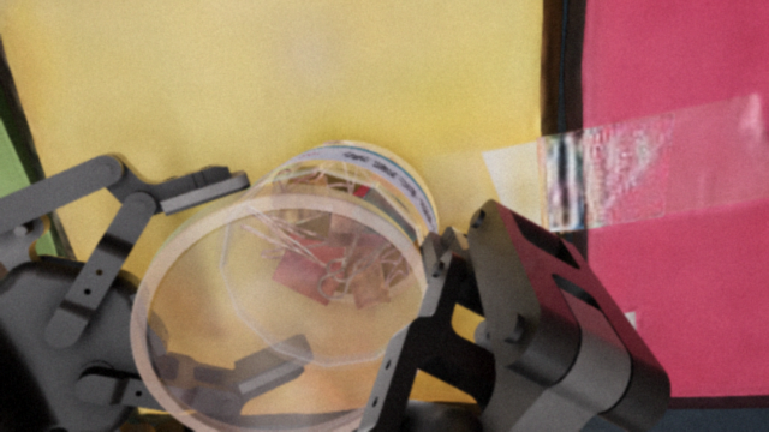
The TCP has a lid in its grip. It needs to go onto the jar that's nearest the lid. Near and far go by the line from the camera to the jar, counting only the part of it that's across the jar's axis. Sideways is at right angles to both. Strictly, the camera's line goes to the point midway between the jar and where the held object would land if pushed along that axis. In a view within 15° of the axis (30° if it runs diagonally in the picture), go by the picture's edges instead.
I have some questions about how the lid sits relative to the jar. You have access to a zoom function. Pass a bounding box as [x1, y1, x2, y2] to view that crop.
[20, 12, 440, 432]
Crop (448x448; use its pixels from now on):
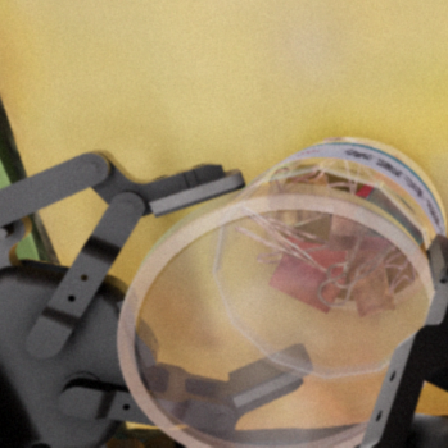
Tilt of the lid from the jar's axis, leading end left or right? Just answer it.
Left
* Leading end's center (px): x=291, y=327
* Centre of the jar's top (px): x=322, y=280
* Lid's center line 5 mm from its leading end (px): x=291, y=336
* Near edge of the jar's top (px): x=379, y=186
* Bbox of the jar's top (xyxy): [213, 168, 437, 378]
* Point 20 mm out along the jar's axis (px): x=308, y=304
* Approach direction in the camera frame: [0.13, -0.31, 0.94]
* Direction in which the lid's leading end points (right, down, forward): [-0.21, -0.36, 0.91]
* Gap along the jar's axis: 37.2 mm
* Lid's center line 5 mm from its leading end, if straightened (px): x=286, y=335
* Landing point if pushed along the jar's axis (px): x=320, y=279
